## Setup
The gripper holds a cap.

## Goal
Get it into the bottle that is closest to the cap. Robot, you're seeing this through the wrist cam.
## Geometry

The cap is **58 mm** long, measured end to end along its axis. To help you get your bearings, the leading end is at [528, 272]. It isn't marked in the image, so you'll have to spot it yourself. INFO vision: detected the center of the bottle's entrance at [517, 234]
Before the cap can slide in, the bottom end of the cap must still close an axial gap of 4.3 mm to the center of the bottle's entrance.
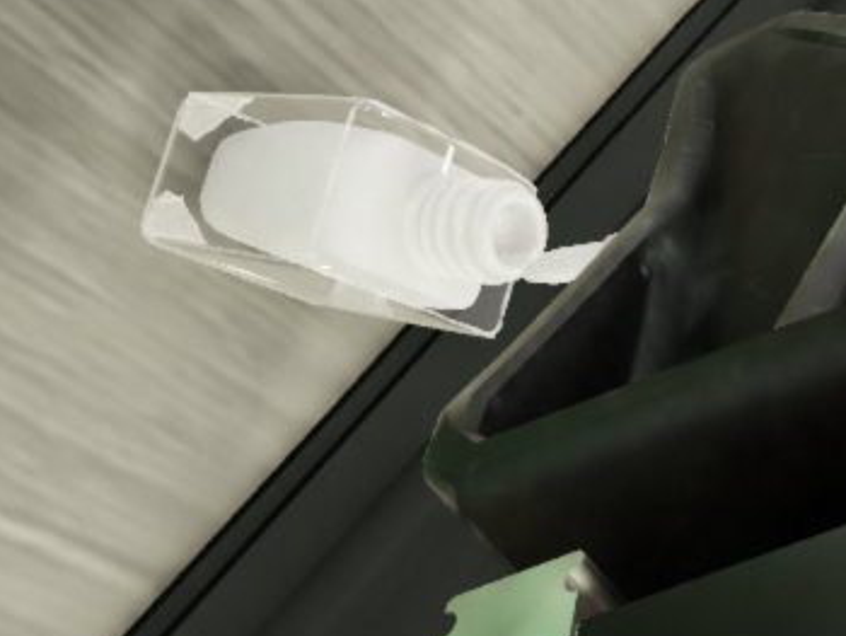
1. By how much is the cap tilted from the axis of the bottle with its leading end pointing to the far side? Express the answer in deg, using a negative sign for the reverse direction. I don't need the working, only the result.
-1
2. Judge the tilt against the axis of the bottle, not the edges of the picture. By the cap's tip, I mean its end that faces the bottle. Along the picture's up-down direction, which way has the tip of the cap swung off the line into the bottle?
Downward
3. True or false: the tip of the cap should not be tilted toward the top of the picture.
False
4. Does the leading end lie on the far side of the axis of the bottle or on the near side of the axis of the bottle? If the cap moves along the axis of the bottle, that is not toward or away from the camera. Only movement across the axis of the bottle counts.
Near side
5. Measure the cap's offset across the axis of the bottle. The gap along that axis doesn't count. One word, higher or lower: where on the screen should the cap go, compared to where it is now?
higher
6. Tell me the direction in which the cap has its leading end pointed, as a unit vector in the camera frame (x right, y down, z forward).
[-0.84, 0.18, 0.52]
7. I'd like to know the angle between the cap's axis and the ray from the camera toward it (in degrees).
50°
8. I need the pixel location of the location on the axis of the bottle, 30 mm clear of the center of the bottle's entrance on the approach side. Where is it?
[732, 260]
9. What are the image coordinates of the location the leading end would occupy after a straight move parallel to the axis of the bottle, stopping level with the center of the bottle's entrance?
[500, 268]
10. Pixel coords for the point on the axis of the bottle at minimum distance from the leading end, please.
[545, 238]
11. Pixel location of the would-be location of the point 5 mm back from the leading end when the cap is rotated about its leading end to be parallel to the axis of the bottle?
[563, 277]
